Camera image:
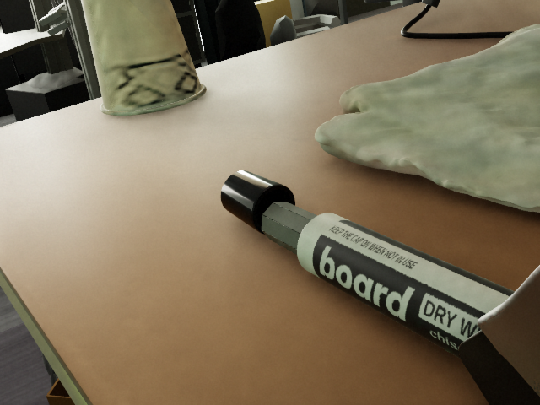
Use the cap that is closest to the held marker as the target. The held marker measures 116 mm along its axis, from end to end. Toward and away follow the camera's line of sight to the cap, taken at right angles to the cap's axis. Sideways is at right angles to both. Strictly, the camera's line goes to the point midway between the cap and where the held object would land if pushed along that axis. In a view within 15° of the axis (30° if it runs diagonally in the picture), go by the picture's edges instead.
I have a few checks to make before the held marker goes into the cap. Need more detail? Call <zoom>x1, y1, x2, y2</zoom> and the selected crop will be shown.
<zoom>220, 150, 350, 280</zoom>
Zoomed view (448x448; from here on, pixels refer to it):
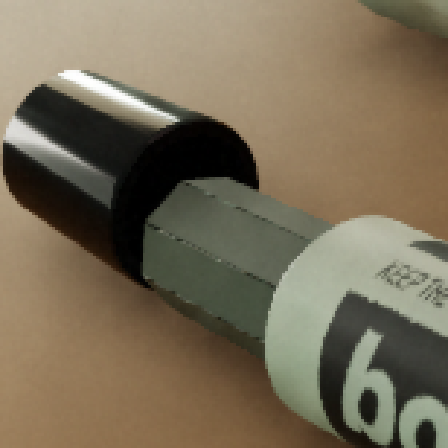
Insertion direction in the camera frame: [-0.52, -0.26, 0.81]
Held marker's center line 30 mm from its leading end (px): (386, 335)
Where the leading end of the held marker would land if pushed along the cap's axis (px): (181, 233)

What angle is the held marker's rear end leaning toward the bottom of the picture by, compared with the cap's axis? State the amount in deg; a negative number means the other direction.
-1

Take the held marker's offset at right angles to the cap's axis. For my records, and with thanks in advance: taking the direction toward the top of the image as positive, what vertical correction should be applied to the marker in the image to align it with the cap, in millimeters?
+3 mm

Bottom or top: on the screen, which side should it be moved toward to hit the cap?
top
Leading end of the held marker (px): (199, 243)
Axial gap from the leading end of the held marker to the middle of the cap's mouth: 3 mm
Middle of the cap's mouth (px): (187, 207)
